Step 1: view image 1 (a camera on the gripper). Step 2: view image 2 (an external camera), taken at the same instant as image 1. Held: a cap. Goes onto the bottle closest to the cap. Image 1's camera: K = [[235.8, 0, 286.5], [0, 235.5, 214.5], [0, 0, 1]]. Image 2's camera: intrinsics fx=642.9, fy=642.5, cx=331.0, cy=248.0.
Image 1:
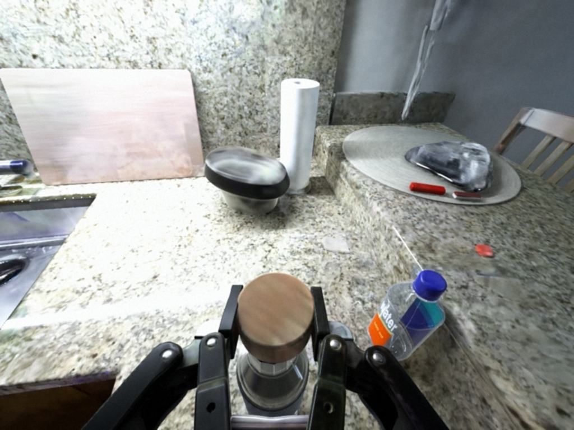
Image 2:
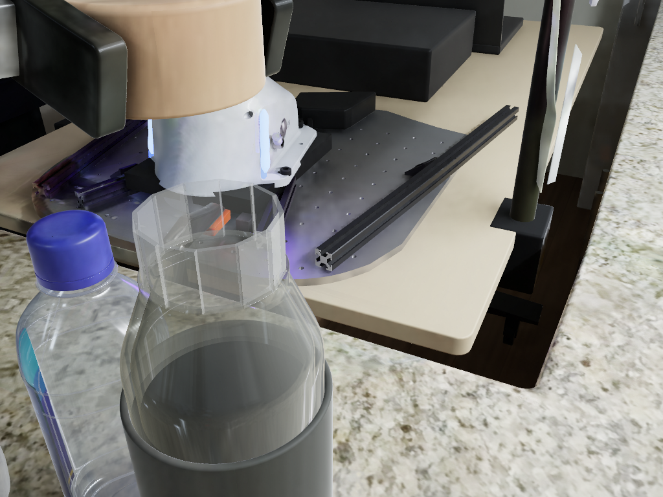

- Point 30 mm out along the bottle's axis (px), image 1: (271, 317)
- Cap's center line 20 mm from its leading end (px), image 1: (275, 307)
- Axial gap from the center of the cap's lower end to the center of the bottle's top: 33.9 mm
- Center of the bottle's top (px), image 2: (208, 211)
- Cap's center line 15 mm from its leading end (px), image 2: (160, 23)
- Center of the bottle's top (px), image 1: (272, 336)
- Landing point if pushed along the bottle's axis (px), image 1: (275, 343)
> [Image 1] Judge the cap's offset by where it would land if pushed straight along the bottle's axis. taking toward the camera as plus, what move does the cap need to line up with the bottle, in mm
-5.6 mm
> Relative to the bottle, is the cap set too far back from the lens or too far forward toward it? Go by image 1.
Too far forward toward the lens, 5.6 mm.
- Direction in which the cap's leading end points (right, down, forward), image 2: [0.01, 0.85, 0.52]
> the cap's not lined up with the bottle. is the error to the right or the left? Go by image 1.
to the right
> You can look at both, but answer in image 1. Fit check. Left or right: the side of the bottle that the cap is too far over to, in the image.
Right
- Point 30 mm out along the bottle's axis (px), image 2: (195, 104)
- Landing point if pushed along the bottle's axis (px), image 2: (186, 209)
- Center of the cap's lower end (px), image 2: (169, 87)
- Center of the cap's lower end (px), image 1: (275, 322)
